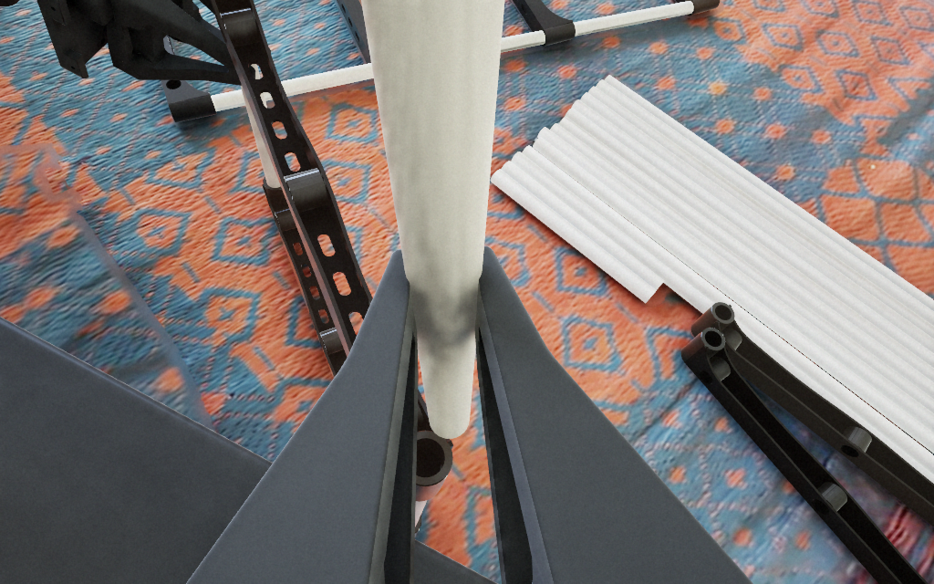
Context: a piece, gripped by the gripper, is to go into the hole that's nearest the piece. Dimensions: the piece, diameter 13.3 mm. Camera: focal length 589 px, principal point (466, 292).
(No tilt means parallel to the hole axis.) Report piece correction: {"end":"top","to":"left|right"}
{"end":"top","to":"right"}
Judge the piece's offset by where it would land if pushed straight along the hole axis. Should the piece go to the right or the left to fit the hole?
It should go to the left.
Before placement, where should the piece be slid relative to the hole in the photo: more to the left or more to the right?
It should be slid more to the left.
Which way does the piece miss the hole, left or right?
right
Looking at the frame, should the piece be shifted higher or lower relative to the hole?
Lower
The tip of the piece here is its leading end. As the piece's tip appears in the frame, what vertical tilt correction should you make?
Tip tilted down
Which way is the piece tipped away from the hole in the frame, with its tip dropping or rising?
rising
